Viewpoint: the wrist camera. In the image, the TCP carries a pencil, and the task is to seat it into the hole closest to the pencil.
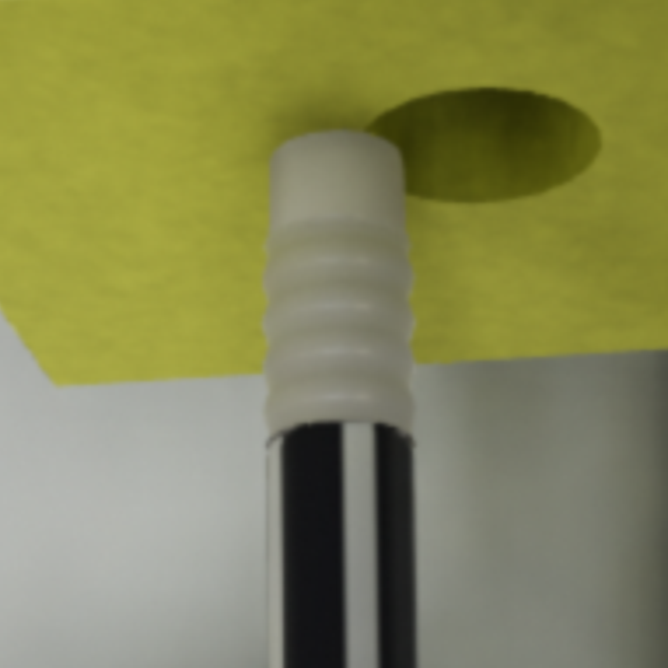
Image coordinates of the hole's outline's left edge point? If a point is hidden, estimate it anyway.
(356, 150)
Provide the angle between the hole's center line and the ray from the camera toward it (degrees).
63
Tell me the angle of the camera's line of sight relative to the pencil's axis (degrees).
64
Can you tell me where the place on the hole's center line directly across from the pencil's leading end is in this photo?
(478, 154)
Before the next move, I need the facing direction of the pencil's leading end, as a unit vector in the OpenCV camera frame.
[-0.01, -0.99, 0.15]
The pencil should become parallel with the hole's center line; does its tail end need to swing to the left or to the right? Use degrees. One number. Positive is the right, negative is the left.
-1
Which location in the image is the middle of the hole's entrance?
(478, 148)
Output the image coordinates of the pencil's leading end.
(335, 150)
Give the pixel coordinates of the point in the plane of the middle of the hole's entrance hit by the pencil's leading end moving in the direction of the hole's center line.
(335, 144)
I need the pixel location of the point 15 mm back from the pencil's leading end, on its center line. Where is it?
(340, 442)
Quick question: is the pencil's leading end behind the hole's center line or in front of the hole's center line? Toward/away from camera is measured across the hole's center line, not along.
In front
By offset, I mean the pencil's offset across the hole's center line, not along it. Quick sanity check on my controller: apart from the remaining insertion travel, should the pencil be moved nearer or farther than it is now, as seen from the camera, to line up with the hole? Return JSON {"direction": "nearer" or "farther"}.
{"direction": "farther"}
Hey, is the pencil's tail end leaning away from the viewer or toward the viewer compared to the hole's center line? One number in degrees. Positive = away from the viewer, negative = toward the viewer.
0
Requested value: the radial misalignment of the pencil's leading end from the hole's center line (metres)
0.0071
